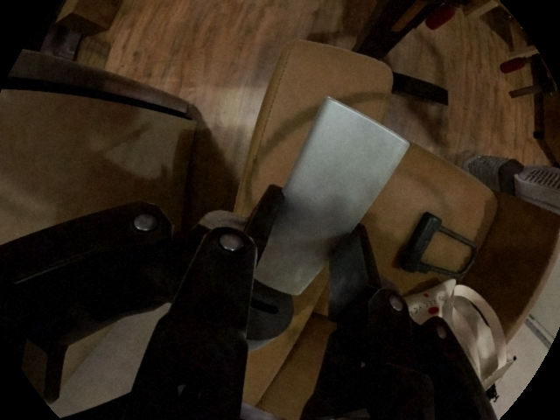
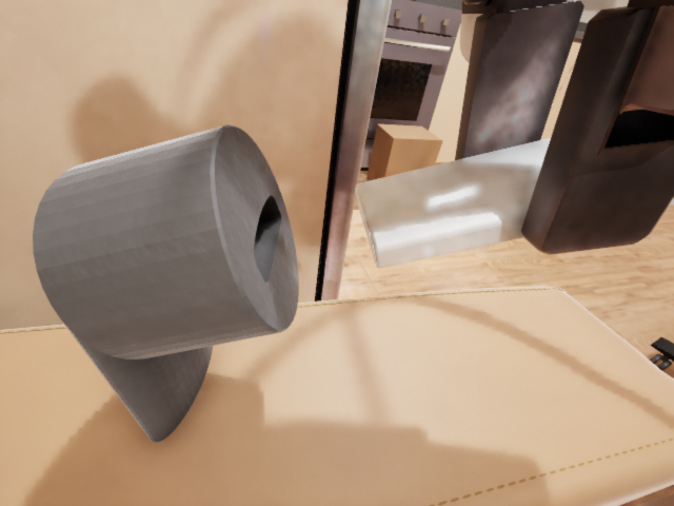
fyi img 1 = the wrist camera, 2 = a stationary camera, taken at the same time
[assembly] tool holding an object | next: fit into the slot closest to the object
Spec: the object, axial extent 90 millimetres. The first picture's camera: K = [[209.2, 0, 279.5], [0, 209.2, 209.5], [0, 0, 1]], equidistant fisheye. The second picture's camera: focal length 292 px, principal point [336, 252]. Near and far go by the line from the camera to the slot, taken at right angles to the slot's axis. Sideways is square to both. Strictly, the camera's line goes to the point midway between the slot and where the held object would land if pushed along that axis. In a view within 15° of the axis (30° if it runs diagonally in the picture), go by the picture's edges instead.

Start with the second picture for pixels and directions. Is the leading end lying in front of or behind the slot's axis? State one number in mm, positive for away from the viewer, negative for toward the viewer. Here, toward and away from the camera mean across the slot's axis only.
-2
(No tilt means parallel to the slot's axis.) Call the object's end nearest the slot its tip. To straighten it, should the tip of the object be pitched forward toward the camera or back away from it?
The tip should be pitched back away from the camera.
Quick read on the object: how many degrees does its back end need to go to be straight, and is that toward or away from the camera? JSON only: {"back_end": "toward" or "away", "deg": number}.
{"back_end": "toward", "deg": 2}
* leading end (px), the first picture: [274, 281]
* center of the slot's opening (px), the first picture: [255, 300]
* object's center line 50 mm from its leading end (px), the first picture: [317, 213]
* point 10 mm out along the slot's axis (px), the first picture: [260, 293]
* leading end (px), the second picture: [363, 217]
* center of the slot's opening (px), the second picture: [268, 230]
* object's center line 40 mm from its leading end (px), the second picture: [523, 181]
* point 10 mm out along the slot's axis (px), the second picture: [304, 222]
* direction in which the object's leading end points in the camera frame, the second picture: [-0.97, 0.22, 0.06]
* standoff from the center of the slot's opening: 25 mm
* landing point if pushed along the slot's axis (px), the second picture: [269, 239]
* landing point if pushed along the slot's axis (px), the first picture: [259, 300]
